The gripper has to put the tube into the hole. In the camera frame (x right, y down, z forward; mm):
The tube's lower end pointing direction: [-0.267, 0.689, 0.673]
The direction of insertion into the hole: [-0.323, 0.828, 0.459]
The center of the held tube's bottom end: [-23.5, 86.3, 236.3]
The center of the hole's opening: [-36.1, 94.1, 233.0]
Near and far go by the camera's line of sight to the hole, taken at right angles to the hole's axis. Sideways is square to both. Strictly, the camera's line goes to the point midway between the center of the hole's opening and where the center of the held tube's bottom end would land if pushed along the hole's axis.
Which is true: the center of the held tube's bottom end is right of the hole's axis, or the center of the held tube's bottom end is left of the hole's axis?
Right

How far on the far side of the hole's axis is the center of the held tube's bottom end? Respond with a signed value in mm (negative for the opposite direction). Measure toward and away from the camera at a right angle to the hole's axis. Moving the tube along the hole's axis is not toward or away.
8.6

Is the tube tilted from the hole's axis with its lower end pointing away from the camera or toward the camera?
Away
